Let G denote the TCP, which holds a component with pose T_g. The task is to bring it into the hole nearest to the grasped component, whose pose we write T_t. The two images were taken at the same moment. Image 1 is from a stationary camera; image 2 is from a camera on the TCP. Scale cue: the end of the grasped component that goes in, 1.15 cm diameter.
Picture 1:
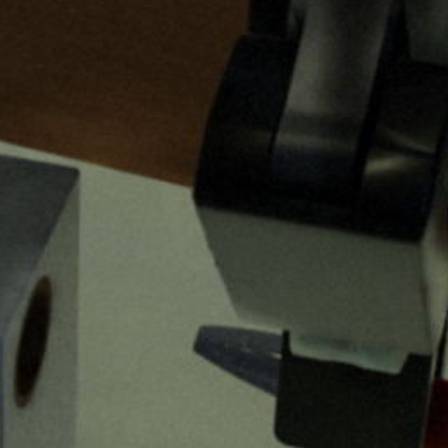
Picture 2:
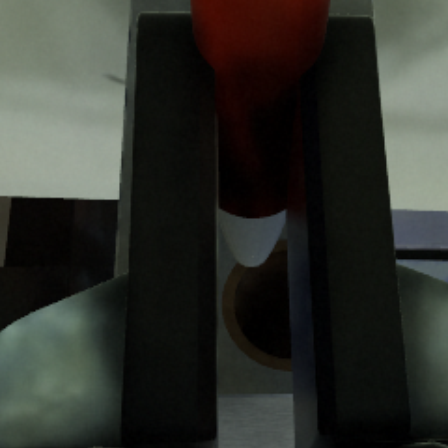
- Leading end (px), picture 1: (196,337)
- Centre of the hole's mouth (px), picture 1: (33,342)
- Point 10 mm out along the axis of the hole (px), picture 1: (96,354)
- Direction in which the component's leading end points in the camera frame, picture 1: [-0.95, -0.31, 0.11]
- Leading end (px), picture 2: (250,253)
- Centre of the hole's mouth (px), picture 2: (291,303)
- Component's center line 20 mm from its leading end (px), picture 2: (253,153)
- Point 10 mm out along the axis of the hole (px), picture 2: (295,280)
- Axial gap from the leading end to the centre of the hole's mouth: 24 mm
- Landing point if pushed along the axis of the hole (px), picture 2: (248,313)
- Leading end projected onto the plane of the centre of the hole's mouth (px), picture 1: (44,309)
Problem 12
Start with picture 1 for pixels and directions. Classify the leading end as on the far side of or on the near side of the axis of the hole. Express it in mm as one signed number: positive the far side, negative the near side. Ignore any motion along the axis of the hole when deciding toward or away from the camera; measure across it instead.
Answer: +4
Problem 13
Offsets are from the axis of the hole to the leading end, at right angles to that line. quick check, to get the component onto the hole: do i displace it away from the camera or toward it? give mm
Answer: toward the camera, 4 mm
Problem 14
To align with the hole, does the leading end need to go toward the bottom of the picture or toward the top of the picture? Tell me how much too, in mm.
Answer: 5 mm down
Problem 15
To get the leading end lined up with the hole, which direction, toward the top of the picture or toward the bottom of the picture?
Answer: Down
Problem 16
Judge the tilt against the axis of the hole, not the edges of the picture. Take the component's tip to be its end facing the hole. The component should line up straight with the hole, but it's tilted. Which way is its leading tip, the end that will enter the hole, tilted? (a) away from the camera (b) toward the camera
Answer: b
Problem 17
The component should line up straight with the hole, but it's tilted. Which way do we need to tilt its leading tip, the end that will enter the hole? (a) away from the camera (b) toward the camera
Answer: a
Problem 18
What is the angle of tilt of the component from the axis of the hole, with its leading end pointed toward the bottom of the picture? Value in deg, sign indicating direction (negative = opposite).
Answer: -6.8
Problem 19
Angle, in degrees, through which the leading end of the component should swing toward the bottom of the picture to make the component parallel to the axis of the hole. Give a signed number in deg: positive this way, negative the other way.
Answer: +6.8
